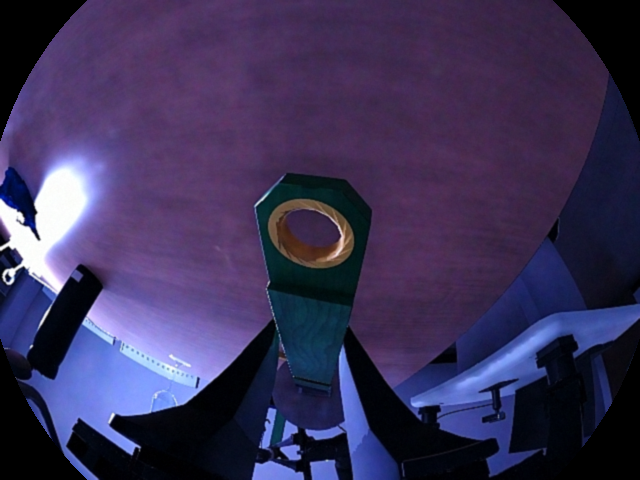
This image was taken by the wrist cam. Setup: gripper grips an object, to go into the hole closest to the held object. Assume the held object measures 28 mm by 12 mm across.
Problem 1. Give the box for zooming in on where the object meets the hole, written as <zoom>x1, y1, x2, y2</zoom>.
<zoom>260, 330, 360, 430</zoom>
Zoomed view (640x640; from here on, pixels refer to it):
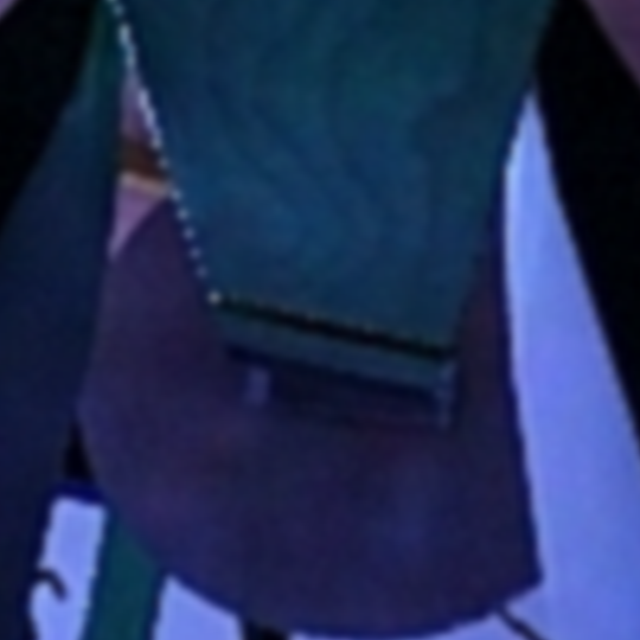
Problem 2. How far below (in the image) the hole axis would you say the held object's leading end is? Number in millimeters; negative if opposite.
-0.7
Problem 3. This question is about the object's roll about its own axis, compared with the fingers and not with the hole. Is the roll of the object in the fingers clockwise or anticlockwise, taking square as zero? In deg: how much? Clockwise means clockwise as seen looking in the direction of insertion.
10° clockwise
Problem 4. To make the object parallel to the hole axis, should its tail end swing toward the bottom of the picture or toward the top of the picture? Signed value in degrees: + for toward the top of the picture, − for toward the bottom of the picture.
0
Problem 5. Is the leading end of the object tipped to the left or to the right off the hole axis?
Left
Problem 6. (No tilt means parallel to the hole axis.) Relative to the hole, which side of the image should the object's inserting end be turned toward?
Right
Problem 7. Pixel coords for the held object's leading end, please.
(341, 345)
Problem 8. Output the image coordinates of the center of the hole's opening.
(351, 373)
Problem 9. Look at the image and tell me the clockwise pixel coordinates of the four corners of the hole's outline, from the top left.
(259, 319), (458, 341), (448, 426), (244, 402)
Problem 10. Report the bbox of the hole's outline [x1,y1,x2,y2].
[244, 319, 458, 426]
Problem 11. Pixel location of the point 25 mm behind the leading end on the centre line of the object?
(341, 302)
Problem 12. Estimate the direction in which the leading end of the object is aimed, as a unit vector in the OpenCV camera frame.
[-0.02, 0.75, 0.66]
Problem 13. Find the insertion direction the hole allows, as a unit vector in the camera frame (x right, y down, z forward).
[0.08, 0.74, 0.67]
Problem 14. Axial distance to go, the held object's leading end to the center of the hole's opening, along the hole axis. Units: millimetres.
Can't tell exactly from nearly end-on: probably 0 to 24 mm. A side view would settle it.
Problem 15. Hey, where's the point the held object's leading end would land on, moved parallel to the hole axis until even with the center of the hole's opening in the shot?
(353, 368)
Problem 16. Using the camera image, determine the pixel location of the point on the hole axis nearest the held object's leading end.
(340, 350)
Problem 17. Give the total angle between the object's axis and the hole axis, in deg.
6
